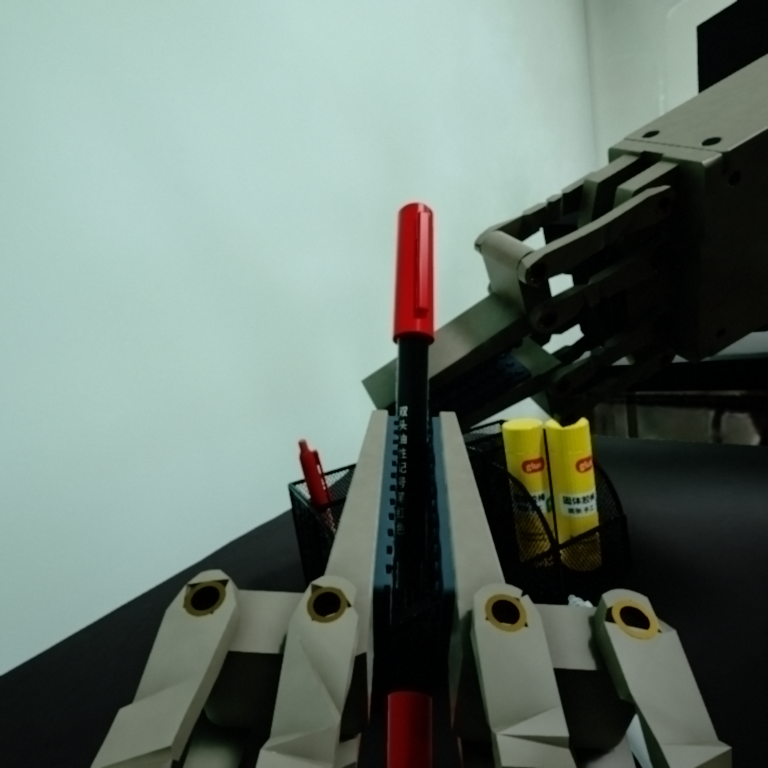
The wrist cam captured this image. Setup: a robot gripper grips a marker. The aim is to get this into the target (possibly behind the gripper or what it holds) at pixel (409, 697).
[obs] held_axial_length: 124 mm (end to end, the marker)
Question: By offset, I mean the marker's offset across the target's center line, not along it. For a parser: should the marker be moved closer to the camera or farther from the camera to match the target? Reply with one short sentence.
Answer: It should be moved closer to the camera.
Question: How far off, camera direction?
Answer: 2.4 mm too far from the camera.
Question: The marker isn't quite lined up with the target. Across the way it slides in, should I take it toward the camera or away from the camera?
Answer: toward
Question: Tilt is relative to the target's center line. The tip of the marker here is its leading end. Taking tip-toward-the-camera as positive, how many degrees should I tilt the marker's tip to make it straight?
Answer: 28 degrees
